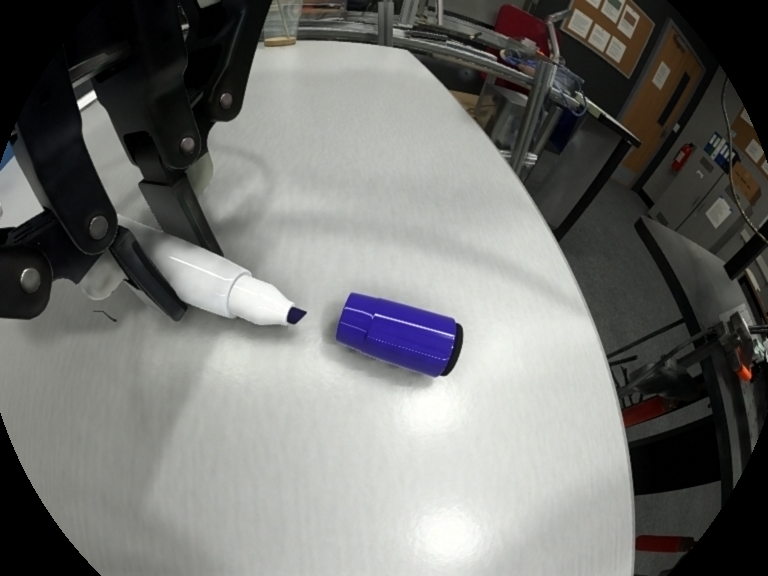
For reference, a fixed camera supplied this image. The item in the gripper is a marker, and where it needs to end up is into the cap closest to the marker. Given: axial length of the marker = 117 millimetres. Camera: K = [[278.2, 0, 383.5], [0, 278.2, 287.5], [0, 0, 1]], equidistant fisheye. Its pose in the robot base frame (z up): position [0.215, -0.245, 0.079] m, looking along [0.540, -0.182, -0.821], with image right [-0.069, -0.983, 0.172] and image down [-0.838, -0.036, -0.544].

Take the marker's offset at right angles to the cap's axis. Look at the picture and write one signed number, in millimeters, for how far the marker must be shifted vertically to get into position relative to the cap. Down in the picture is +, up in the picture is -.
-3.5 mm
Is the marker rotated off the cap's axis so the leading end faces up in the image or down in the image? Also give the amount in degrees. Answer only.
Down, 1°
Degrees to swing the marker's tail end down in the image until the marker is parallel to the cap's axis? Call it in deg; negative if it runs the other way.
1
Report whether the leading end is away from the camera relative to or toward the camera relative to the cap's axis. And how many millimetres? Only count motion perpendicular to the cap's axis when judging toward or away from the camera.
Hard to tell from this view: probably between 11.0 mm toward and 0.0 mm. I'd look again from closer, or from another side.
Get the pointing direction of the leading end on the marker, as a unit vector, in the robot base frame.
[-0.33, -0.94, -0.01]
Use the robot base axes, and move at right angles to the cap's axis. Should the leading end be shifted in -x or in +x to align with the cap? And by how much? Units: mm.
+x, 4.0 mm
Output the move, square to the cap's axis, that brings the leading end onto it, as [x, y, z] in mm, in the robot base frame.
[4.0, -1.4, -0.7]
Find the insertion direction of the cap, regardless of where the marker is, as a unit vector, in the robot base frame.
[-0.32, -0.95, 0.00]
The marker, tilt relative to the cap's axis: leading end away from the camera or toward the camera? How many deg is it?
0°
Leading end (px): (305, 317)
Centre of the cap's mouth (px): (343, 316)
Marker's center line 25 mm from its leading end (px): (231, 288)
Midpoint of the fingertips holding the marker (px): (185, 281)
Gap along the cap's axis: 9.7 mm
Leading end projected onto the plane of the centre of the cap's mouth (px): (338, 328)
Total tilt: 1°
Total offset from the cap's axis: 4.3 mm
